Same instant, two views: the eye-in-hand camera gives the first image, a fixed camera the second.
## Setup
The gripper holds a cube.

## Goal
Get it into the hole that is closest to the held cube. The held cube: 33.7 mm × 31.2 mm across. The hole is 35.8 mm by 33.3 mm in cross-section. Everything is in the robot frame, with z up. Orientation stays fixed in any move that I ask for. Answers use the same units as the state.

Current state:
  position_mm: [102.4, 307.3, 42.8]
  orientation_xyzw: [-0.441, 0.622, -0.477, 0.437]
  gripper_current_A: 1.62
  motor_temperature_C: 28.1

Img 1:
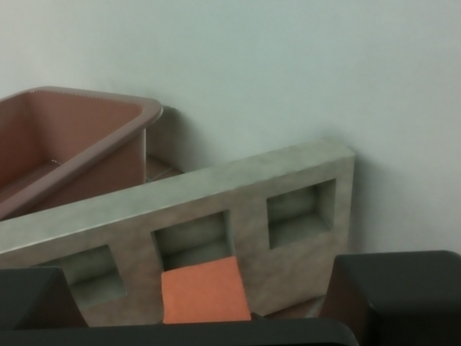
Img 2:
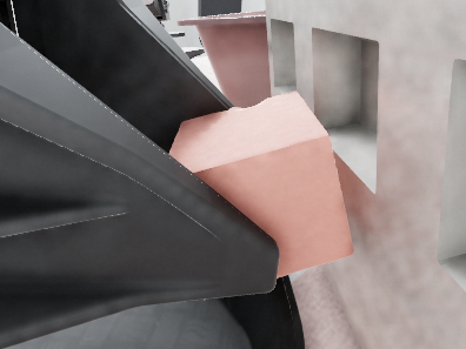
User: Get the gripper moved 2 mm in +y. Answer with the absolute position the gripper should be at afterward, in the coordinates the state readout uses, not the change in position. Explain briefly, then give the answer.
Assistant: Now at [102.4, 307.3, 42.8]
Move by [0.0, 2.0, 0.0]
x: 102.4 + 0.0 = 102.4
y: 307.3 + 2.0 = 309.3
z: 42.8 + 0.0 = 42.8
Final answer: [102.4, 309.3, 42.8]
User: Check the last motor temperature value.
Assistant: 28.1 C
